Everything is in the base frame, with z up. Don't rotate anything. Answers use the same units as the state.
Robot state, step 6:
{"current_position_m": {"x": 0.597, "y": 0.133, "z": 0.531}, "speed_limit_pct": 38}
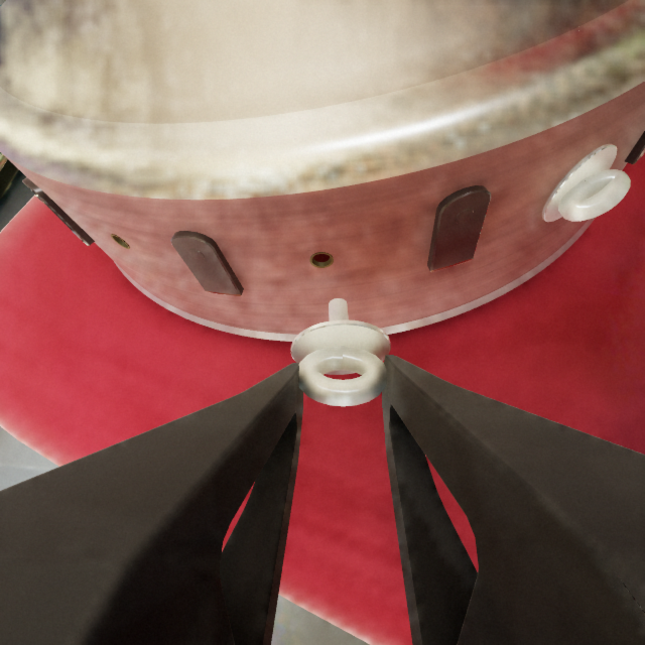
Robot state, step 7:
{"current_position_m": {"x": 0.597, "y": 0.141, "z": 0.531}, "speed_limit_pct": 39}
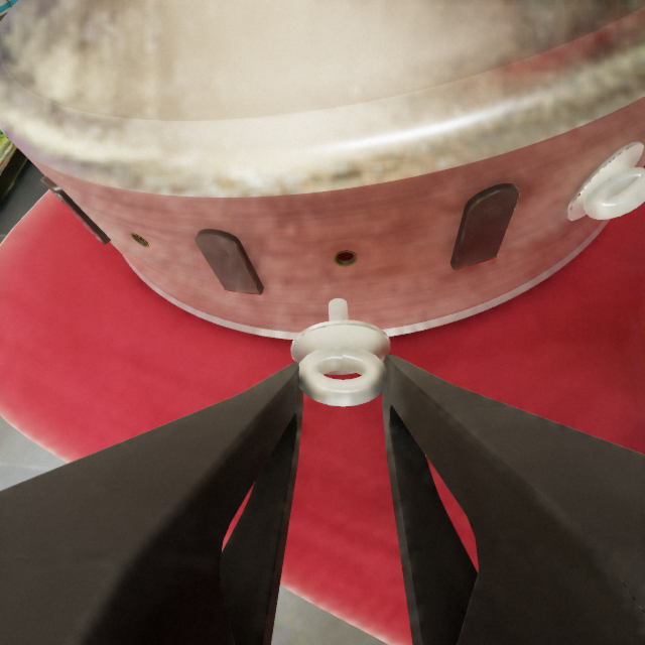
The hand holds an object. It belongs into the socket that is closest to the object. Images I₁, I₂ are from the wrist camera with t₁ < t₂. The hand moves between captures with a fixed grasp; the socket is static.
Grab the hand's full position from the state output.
{"x": 0.597, "y": 0.141, "z": 0.531}
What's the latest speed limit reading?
39%
